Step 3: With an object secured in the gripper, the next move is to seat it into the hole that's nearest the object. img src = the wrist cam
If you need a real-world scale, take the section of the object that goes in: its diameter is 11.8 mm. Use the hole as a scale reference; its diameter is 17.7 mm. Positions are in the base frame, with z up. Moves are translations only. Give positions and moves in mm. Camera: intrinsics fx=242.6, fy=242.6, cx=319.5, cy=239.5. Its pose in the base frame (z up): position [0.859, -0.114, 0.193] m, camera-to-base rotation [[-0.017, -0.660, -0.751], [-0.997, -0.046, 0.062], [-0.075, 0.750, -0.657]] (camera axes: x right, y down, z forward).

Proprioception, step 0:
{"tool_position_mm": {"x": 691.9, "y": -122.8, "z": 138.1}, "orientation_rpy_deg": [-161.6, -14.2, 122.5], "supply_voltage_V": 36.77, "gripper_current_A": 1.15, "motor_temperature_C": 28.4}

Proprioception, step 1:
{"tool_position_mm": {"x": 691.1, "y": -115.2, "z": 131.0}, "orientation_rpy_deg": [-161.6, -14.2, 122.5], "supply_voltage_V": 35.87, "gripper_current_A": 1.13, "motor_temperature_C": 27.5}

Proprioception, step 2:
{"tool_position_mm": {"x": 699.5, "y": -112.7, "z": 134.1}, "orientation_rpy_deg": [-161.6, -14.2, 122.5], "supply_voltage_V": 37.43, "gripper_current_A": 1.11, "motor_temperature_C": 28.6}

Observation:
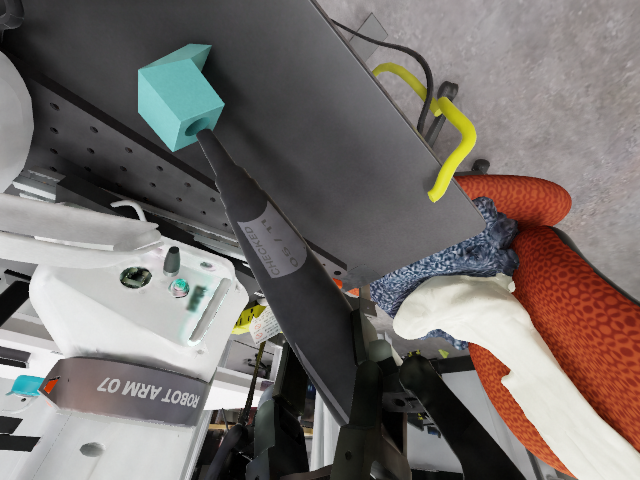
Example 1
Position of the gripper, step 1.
{"x": 691.1, "y": -115.2, "z": 131.0}
